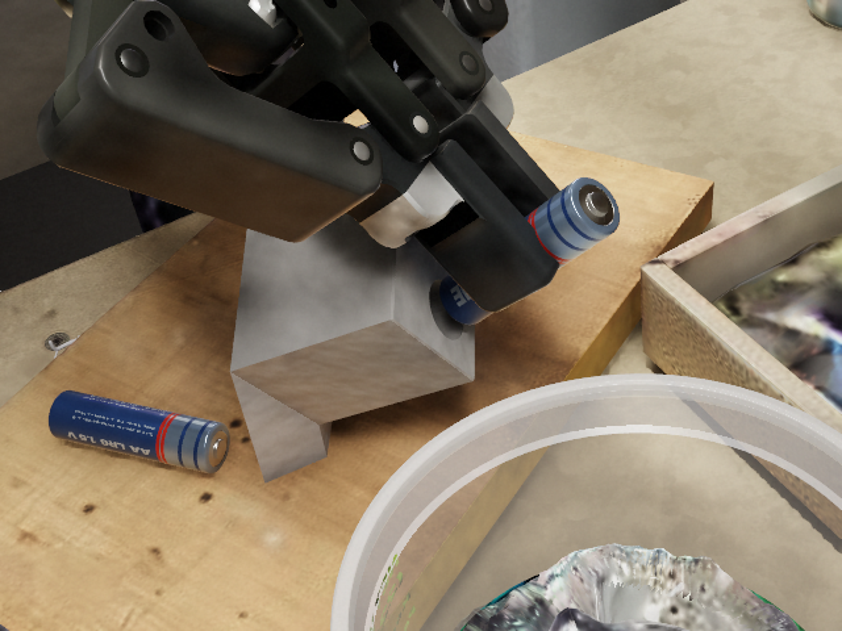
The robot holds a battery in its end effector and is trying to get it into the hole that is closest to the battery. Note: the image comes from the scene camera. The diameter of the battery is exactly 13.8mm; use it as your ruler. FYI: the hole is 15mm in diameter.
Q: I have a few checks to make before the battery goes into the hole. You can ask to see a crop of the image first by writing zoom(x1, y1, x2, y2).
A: zoom(390, 110, 660, 380)
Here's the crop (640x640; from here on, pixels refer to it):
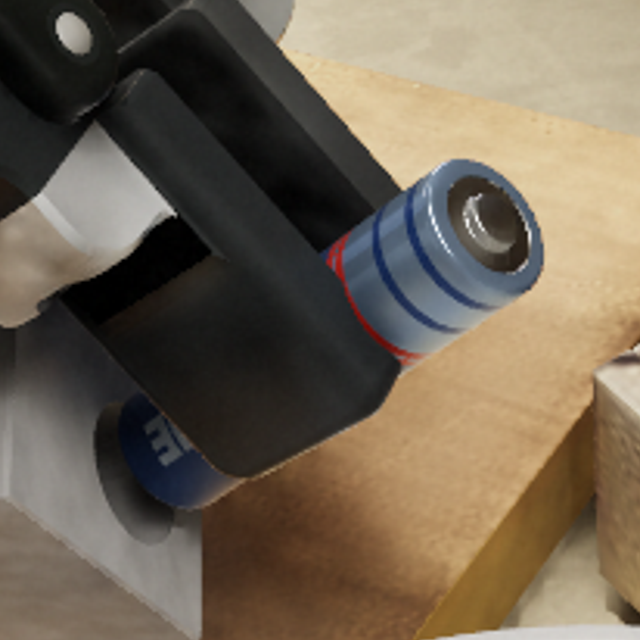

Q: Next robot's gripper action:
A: Tilt the battery's tail end 12 degrees toward the bottom of the picture and 19 degrees further from the camera, pivoting on its leading end. Shift the battery 0.0013 m toward the bottom of the picture and 0.0044 m nearer to the camera. Then guide it straight in.

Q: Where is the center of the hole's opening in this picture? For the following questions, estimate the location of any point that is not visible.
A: (135, 473)

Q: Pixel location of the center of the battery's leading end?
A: (170, 449)

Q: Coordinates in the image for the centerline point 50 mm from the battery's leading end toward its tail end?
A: (494, 220)

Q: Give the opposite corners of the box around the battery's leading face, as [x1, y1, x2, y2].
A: [114, 387, 225, 511]

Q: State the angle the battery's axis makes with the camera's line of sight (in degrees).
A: 45 degrees

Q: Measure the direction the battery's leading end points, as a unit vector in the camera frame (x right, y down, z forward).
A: [-0.55, 0.40, 0.73]

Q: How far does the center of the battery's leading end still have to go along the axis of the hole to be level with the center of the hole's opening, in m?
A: 0.0024 m

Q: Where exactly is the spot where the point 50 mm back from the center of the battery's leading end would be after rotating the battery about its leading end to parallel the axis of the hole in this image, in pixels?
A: (623, 301)

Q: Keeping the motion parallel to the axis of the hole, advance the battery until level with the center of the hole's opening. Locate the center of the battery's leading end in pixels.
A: (150, 455)

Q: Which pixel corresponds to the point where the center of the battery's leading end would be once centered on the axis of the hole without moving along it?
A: (155, 467)
